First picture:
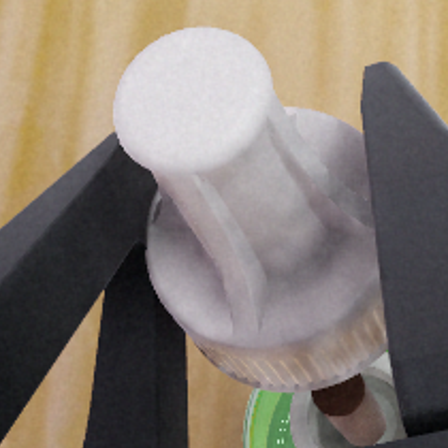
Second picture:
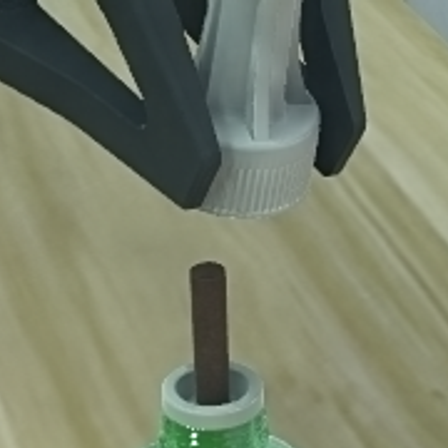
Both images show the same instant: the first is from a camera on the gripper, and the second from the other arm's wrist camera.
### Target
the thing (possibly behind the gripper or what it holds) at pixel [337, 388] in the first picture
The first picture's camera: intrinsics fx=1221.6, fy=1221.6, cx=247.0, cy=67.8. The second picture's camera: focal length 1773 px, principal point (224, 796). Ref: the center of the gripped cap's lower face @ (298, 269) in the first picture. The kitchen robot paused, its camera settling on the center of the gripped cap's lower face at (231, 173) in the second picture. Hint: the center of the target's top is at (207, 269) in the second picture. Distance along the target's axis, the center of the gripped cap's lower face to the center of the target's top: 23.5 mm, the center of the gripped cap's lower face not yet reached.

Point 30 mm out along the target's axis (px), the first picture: (304, 343)
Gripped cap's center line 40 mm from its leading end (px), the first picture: (189, 96)
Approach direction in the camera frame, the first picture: [0.19, 0.40, 0.90]
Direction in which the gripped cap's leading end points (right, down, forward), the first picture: [0.28, 0.53, 0.80]
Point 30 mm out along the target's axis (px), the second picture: (201, 119)
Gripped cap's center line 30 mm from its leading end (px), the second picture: (253, 14)
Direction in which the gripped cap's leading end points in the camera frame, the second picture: [-0.12, 0.63, 0.77]
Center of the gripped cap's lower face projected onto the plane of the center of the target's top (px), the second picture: (234, 290)
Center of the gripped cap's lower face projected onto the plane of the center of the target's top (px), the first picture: (324, 312)

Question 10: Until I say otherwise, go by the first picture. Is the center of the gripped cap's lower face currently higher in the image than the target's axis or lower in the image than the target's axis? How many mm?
Higher, 10 mm

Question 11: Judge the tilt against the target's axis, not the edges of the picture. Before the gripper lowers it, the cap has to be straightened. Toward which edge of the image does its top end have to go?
Right

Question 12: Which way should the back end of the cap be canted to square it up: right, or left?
It should be canted right.

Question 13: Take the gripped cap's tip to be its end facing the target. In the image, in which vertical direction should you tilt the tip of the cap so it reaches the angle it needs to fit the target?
Up

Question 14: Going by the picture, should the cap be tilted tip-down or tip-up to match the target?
tip-up
